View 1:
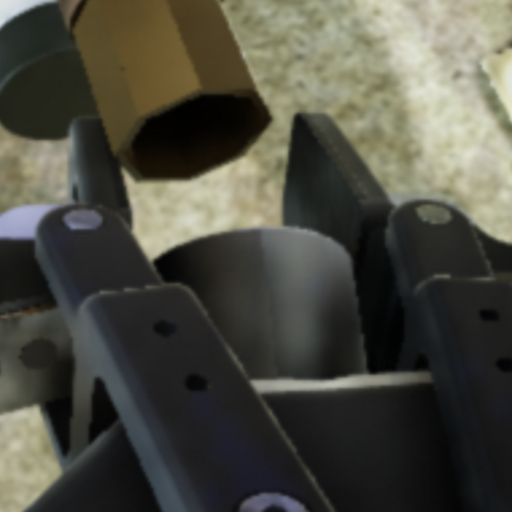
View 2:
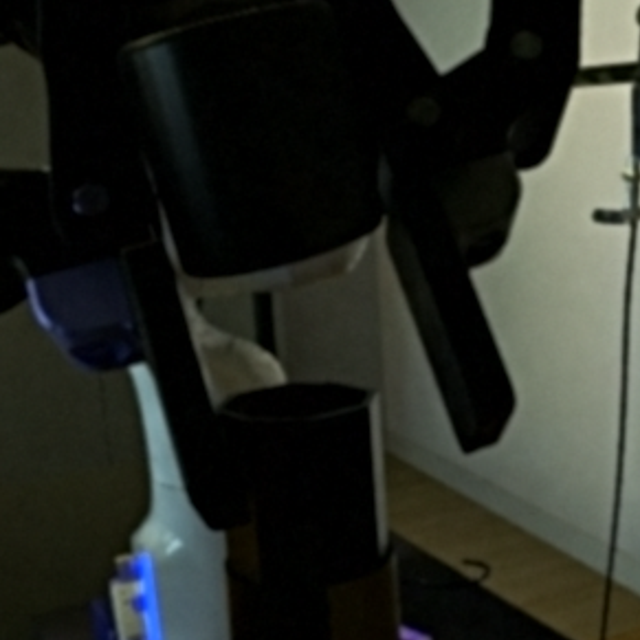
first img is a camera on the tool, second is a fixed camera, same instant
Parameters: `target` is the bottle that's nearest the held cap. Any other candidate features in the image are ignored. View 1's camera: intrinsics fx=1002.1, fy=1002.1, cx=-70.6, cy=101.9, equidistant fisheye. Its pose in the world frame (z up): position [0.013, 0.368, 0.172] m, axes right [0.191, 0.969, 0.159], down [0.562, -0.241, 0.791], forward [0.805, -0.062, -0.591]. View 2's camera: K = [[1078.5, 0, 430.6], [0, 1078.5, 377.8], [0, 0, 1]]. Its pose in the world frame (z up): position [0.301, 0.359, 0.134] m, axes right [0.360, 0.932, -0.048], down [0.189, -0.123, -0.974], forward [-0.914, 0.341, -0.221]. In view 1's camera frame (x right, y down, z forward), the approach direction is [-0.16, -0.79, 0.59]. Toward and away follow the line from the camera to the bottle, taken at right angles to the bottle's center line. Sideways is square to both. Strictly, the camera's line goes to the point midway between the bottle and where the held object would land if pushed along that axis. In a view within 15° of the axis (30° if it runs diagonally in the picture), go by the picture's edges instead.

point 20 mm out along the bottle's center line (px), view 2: (287, 270)
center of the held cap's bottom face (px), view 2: (286, 249)
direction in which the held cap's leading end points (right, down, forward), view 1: [0.04, -0.83, 0.56]
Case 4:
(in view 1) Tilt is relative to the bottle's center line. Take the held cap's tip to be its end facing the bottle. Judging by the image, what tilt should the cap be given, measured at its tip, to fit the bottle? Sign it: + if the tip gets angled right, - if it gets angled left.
-12°
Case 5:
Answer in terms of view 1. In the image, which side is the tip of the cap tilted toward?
Right
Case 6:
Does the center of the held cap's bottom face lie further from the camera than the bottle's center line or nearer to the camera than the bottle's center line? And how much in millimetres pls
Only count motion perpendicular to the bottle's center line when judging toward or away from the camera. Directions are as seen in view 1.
further, 0.1 mm
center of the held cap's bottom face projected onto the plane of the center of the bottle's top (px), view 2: (297, 399)
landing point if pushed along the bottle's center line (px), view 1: (195, 138)
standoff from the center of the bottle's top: 23.1 mm
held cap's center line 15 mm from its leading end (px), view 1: (252, 372)
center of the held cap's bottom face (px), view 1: (242, 271)
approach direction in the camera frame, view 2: [0.05, 0.97, 0.22]
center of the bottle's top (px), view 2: (297, 399)
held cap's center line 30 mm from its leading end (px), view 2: (227, 45)
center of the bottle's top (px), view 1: (195, 138)
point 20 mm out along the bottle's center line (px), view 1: (236, 252)
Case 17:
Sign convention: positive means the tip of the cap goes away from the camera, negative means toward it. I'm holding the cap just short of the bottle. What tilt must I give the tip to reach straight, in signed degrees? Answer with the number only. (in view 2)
-3
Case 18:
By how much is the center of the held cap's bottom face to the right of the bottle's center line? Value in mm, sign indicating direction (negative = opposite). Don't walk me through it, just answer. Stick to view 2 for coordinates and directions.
0.0
